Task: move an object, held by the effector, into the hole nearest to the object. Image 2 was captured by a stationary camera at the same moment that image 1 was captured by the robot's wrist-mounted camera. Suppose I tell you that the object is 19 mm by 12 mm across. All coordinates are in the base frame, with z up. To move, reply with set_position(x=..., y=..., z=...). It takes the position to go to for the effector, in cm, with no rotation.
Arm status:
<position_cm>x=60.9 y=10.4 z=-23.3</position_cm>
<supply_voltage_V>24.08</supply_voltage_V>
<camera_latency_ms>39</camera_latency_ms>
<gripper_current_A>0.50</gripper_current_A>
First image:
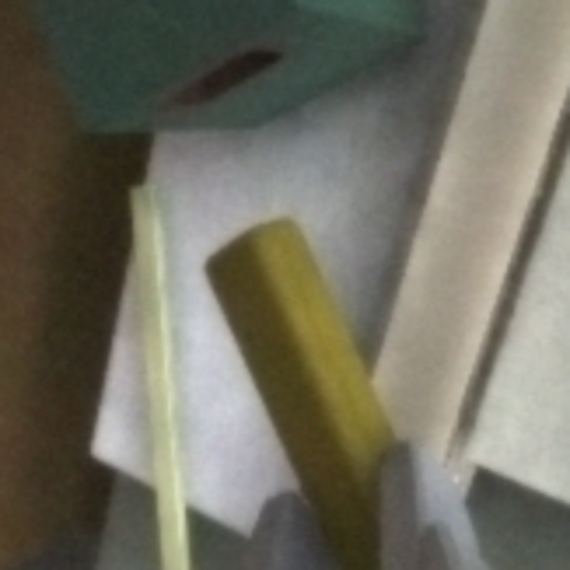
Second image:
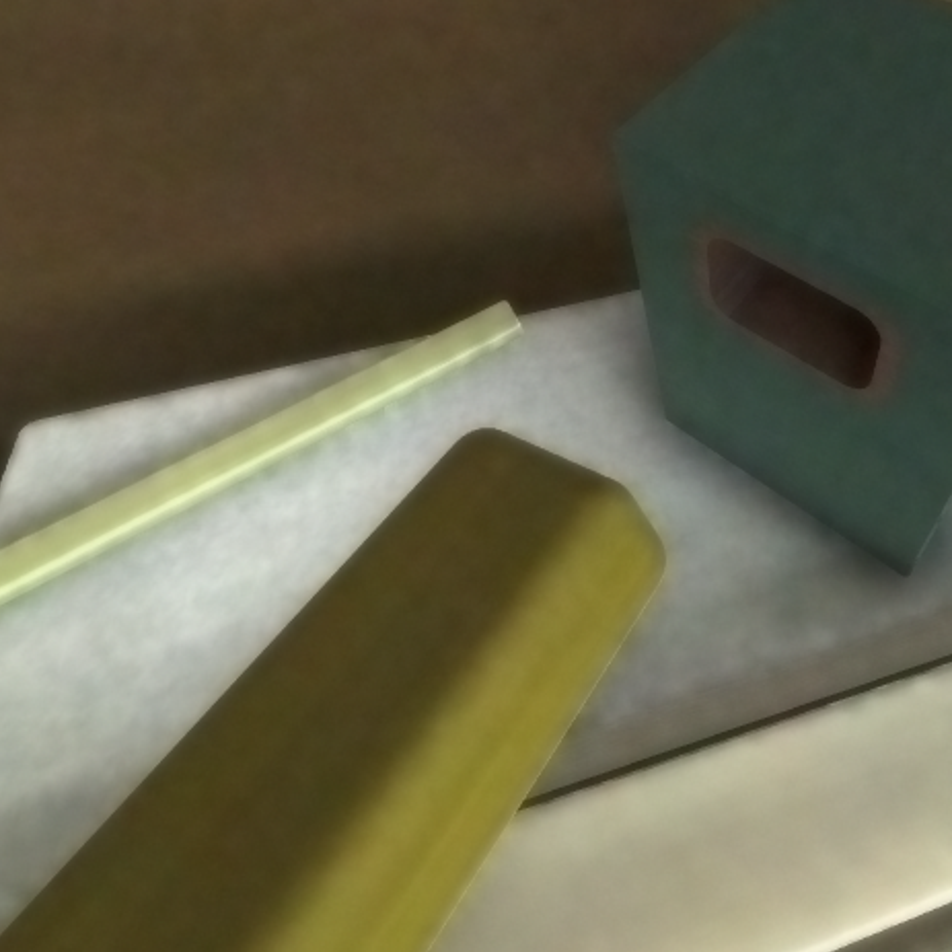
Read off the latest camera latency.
39 ms
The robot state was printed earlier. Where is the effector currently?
x=60.9 y=10.4 z=-23.3
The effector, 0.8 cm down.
set_position(x=60.9, y=10.4, z=-24.1)
